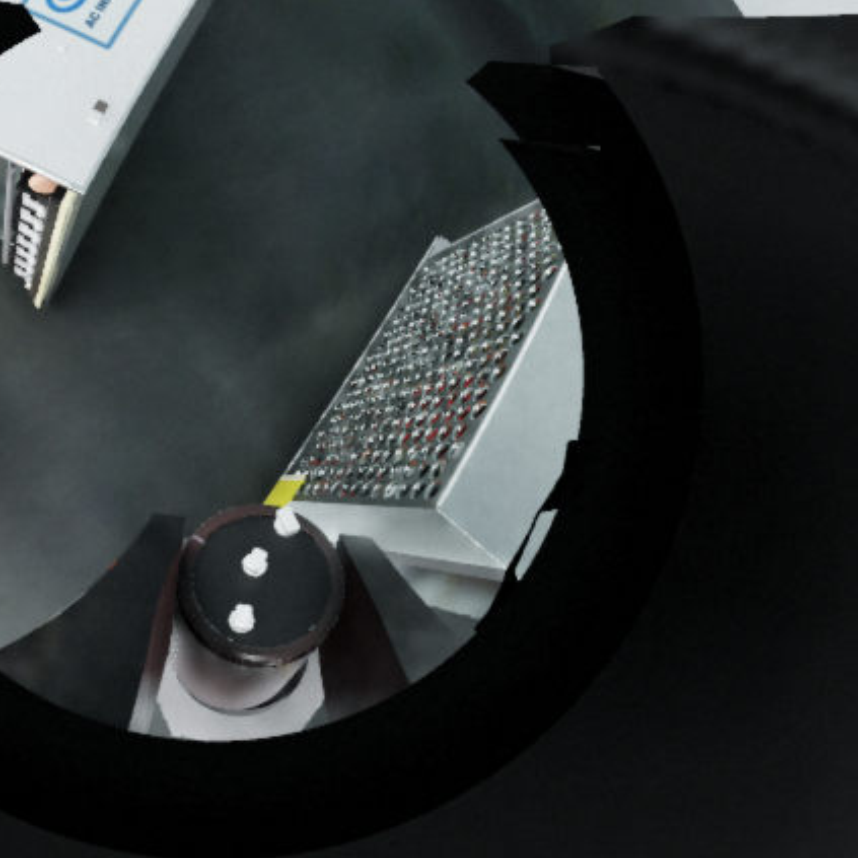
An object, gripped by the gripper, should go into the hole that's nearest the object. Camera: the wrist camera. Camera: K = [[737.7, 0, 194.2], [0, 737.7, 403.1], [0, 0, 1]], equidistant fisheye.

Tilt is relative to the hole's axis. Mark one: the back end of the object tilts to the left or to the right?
right

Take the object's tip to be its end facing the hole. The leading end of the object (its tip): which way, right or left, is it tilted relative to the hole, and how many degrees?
Left, 15°

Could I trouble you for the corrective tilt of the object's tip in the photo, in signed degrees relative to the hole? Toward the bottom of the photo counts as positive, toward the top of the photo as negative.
-17°

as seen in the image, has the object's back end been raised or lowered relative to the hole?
it's been raised.
